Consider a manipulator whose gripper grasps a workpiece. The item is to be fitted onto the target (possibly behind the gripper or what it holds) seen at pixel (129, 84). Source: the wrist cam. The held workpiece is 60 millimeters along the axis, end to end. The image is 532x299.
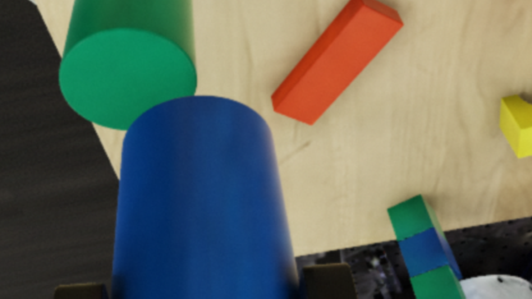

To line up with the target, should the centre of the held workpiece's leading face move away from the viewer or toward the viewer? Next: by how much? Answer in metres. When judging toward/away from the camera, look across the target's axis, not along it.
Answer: toward, 0.0007 m
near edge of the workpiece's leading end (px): [202, 93]
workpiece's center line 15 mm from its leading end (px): [201, 212]
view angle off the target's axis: 41.7°
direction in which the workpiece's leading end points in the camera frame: [-0.08, -0.65, 0.75]
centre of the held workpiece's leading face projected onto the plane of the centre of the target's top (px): [195, 86]
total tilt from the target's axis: 0.7°
